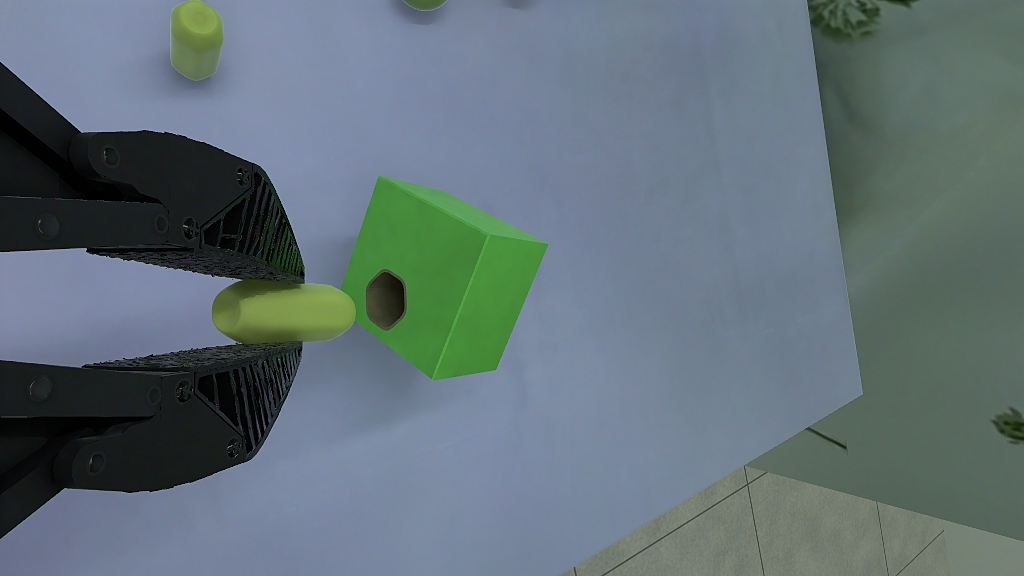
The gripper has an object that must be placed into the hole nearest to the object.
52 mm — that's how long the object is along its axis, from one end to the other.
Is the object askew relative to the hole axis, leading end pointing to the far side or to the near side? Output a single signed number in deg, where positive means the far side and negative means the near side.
10
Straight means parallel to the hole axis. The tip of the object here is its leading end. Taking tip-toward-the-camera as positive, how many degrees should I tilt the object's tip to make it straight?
10 degrees
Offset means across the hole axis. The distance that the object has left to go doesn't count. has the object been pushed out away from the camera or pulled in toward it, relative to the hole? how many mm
pulled in toward the camera, 3.0 mm
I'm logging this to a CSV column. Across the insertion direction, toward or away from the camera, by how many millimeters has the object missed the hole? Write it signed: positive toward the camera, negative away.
3.0
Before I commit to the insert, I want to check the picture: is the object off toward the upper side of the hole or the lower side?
It's off toward the lower side in the picture.
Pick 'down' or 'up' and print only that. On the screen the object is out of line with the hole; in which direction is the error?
down
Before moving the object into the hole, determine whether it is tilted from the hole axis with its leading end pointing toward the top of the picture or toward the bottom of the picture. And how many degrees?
1 degree down
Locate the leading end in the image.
(342, 313)
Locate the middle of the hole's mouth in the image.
(385, 299)
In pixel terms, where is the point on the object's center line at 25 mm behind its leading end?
(293, 312)
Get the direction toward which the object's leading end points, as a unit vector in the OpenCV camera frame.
[0.40, 0.05, 0.92]
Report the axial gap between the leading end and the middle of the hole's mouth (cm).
2.53
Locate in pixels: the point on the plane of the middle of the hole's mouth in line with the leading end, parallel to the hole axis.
(390, 312)
